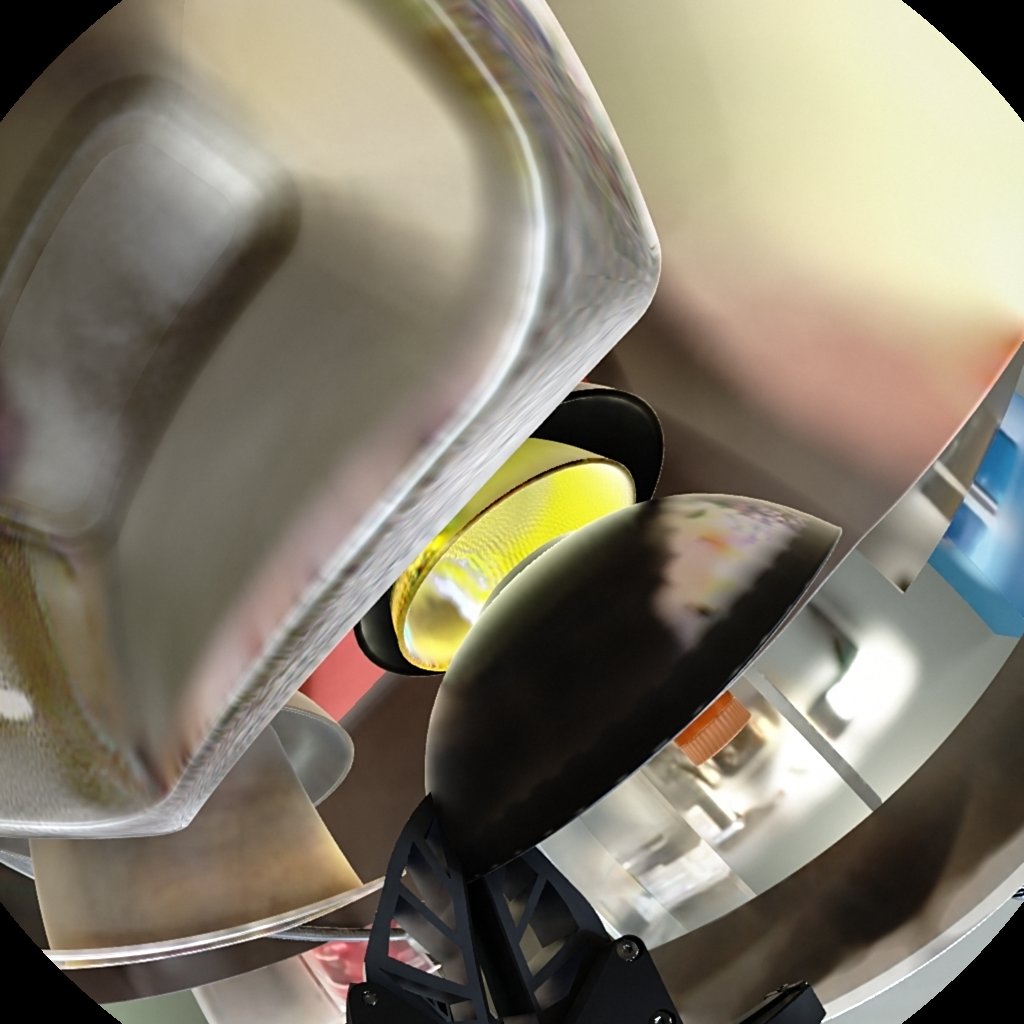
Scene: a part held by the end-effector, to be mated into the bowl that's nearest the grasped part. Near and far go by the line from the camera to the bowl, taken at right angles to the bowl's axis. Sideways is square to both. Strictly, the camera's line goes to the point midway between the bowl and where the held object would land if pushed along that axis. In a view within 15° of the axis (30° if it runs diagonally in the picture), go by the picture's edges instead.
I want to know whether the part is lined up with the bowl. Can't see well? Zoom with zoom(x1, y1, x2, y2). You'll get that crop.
zoom(340, 300, 770, 730)
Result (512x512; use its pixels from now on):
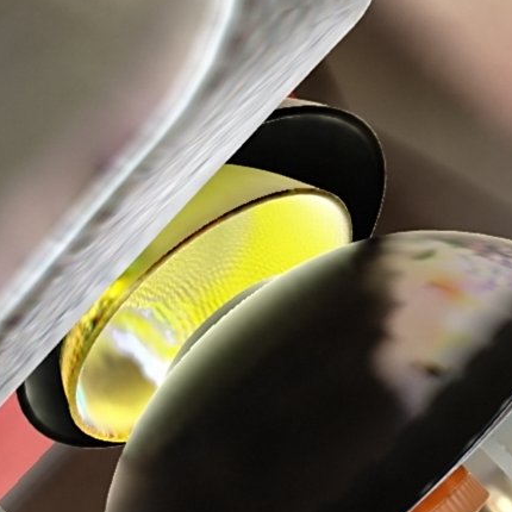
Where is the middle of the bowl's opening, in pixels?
[224, 332]
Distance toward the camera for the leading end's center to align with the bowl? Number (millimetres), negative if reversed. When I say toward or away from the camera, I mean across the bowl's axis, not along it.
5.6
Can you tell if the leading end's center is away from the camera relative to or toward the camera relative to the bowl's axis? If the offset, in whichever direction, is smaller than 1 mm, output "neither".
Away
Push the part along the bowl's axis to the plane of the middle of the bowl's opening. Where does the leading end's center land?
[229, 336]
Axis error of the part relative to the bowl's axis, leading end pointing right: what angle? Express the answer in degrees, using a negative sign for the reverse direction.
-1
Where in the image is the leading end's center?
[239, 347]
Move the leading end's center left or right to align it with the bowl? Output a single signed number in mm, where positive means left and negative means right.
0.3
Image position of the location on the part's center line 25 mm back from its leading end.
[288, 401]
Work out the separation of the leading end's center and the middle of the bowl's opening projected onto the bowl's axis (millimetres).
5.3 mm
